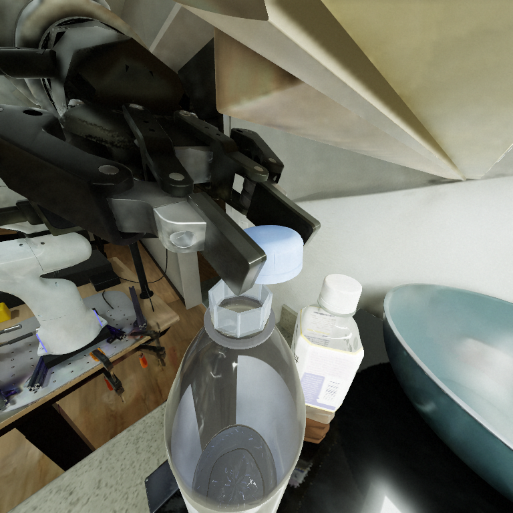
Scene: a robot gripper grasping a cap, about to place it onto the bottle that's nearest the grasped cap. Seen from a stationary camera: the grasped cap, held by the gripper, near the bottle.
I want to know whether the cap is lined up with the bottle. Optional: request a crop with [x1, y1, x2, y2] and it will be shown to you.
[170, 170, 340, 340]
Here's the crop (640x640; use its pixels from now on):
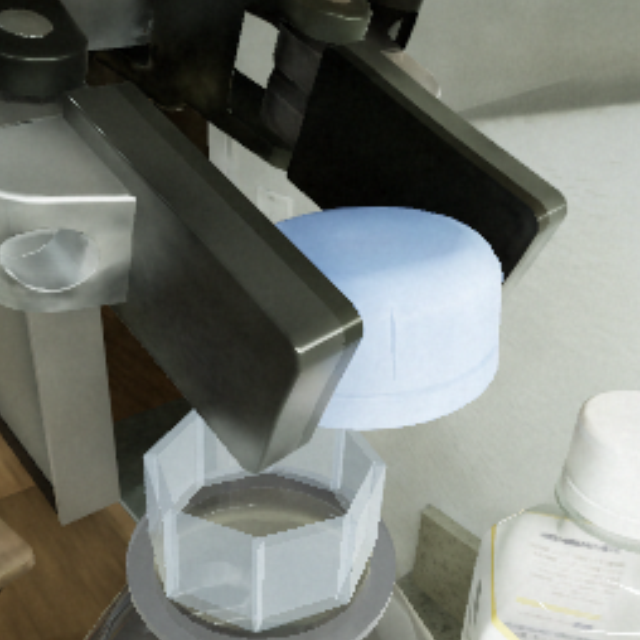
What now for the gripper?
Tilt the cap's upper end 7° right, pivoting on its leading end. Move the cap 10.5 mm left and 11.4 mm to the near side. Then push it straight on.
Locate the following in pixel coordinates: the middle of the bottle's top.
(266, 459)
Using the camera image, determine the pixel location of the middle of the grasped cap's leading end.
(362, 354)
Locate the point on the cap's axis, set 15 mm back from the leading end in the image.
(358, 237)
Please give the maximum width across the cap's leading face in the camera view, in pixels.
264 px
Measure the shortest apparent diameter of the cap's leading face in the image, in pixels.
130 px
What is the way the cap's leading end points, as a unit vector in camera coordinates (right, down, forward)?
[0.06, 0.90, 0.44]
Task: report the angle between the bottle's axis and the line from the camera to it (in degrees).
53°
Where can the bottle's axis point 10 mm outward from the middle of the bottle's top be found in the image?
(268, 382)
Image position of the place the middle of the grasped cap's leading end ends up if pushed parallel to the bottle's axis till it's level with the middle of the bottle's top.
(357, 409)
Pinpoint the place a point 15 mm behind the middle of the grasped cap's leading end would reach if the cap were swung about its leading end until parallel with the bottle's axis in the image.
(373, 237)
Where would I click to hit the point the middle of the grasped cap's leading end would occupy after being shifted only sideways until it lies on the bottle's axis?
(268, 399)
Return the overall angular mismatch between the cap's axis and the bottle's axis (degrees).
7°
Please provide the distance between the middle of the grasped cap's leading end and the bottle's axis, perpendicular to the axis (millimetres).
15.4 mm
